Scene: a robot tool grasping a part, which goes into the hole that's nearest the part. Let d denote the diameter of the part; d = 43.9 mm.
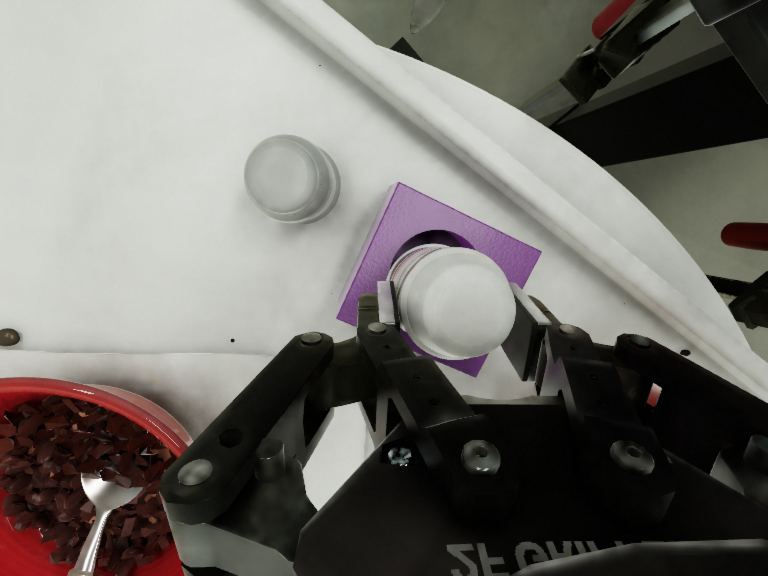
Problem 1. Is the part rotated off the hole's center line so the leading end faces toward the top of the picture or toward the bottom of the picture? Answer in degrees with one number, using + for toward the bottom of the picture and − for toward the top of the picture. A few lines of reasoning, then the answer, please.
Leading end at (432, 291)
50 mm back along its center line: (456, 304)
If it were straight, that would be at (458, 320)
The difference has a component of 16.6 px toward the top of the picture
At about 2.8 px/mm, that's 16.6 / 2.8 = 5.9 mm
Its tail end leans asin(5.9 / 50) = 7° that way, so its leading end points toward the bottom of the picture
=> 7
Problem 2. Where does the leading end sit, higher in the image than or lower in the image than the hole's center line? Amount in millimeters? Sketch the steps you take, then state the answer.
Leading end at (432, 291), hole at (436, 277)
Gap along the axis ≈ 6.6 mm
Pushed straight in, it lands at (429, 288)
Its miss has a component of 11.3 px toward the bottom of the picture
Scale that way ≈ 2.06 px/mm
Offset = 11.3 / 2.06 = 5.5 mm
=> Lower, 5.5 mm
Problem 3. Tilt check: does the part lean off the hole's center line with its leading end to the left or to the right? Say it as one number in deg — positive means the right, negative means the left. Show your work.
Leading end at (432, 291)
50 mm back along its center line: (456, 304)
If it were straight, that would be at (458, 320)
The difference has a component of 2.8 px to the left
At about 2.84 px/mm, that's 2.8 / 2.84 = 1.0 mm
Its tail end leans asin(1.0 / 50) = 1° that way, so its leading end points to the right
=> 1
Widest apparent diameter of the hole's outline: 95 px
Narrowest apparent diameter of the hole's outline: 91 px
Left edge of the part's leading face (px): (384, 292)
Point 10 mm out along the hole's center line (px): (440, 281)
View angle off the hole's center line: 15 degrees
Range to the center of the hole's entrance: 20.4 cm
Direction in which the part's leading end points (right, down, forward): [-0.05, -0.08, 1.00]
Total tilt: 7 degrees
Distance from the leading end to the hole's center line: 6.3 mm
